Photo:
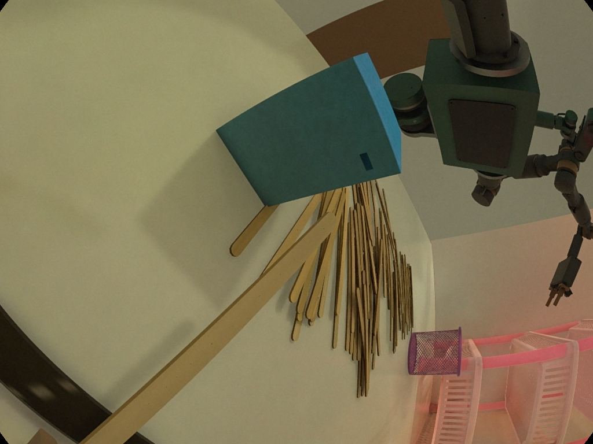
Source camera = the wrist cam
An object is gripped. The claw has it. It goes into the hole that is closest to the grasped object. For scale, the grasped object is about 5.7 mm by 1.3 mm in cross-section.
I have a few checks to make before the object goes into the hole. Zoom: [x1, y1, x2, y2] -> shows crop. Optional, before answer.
[220, 90, 400, 270]
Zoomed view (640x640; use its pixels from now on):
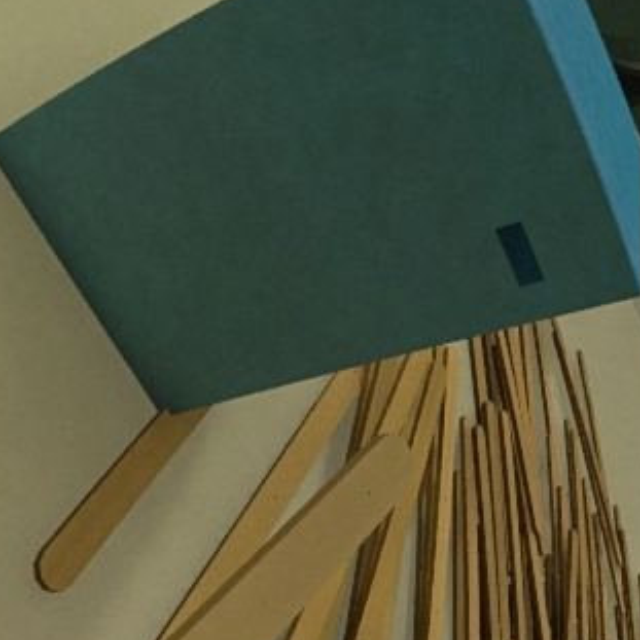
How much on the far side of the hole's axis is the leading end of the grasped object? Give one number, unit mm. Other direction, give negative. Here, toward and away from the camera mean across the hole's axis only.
+8
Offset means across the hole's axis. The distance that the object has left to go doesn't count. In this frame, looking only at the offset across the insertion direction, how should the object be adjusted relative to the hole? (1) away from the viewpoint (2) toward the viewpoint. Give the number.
2
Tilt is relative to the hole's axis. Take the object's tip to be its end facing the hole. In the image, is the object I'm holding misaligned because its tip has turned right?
Yes
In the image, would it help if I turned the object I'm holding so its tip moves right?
No
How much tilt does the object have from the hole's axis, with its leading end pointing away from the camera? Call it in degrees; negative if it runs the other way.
+3
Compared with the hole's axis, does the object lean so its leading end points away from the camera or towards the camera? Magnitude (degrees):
3° away
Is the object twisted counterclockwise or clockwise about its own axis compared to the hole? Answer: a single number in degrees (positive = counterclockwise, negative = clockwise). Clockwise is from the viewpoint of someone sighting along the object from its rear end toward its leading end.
-1
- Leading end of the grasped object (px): (403, 449)
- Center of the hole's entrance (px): (520, 254)
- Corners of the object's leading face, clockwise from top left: (388, 426), (400, 425), (418, 473), (406, 473)
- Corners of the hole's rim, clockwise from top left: (494, 228), (521, 221), (545, 280), (519, 287)
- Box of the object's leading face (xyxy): [388, 425, 418, 473]
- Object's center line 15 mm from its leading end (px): (316, 542)
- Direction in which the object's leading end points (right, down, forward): [0.56, -0.50, 0.66]
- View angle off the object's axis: 42°
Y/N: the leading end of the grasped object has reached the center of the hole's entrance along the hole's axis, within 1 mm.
No
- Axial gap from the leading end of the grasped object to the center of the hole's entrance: 28 mm
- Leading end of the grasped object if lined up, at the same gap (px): (478, 400)
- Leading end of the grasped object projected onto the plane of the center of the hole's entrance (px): (460, 299)
